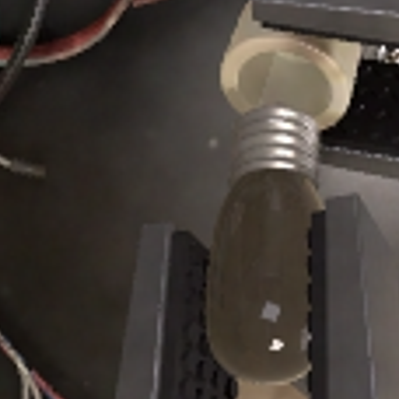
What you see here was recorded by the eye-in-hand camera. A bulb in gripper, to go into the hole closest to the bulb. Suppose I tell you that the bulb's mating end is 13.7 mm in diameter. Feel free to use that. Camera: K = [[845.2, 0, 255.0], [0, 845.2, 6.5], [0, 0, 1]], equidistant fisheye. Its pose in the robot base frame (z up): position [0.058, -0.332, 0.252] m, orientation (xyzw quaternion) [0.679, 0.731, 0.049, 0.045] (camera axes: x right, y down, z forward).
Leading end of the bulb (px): x=277, y=107
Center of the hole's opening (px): x=283, y=89
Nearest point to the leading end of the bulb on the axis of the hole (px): x=280, y=99
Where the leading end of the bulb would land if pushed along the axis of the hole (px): x=280, y=97
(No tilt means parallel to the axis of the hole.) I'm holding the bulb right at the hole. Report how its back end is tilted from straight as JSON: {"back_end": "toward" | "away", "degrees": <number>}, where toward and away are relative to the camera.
{"back_end": "away", "degrees": 5}
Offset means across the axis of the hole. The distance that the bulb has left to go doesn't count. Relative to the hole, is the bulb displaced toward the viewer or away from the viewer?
Away from the viewer
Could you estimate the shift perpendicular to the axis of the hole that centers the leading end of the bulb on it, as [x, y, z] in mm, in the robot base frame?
[-1.6, 0.4, 1.1]
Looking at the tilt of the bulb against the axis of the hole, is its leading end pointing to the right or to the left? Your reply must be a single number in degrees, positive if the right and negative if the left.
-12
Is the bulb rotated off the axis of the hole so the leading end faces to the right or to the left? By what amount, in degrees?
Left, 12°
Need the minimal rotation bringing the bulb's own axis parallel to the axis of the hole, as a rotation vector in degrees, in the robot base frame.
[9, -7, -7]
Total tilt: 13°
